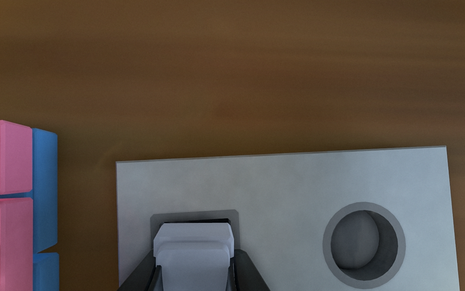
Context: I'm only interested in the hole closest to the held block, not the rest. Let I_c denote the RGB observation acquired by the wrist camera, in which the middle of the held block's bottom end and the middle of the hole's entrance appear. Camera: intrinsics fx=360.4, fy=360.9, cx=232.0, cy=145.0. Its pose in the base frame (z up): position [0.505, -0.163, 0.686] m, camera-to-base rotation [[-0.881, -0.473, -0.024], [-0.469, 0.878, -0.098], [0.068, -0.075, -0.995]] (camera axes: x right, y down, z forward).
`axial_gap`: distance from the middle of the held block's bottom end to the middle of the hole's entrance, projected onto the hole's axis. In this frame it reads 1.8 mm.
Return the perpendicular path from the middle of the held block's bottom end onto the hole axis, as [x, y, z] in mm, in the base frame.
[-0.2, 0.2, 0.0]
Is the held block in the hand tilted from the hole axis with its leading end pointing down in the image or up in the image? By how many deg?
up, 5 degrees
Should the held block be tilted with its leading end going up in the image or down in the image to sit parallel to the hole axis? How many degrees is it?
down, 5 degrees
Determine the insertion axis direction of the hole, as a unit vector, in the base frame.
[0.00, 0.00, -1.00]
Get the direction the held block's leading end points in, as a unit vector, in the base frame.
[0.04, -0.08, -1.00]
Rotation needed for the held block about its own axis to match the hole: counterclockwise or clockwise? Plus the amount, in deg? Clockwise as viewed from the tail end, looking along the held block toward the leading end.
counterclockwise, 3 degrees
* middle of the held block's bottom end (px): x=195, y=256
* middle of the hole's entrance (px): x=196, y=256
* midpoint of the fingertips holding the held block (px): x=194, y=269
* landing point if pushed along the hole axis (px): x=196, y=255
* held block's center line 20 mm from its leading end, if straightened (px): x=193, y=276
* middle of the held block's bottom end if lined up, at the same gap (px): x=196, y=257
